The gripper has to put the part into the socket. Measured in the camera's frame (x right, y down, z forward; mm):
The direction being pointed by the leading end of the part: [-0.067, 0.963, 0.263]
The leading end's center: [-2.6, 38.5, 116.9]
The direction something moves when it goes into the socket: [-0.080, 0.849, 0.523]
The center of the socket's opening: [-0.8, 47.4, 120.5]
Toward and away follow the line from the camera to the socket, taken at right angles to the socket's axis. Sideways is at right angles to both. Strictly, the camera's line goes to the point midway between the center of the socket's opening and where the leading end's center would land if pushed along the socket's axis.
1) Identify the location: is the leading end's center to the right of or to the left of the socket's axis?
left

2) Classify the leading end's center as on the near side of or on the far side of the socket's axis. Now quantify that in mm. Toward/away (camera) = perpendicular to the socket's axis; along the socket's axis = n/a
far side, 1.4 mm

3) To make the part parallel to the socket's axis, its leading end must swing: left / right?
left

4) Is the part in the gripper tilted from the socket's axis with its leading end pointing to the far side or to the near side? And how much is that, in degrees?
near side, 16°
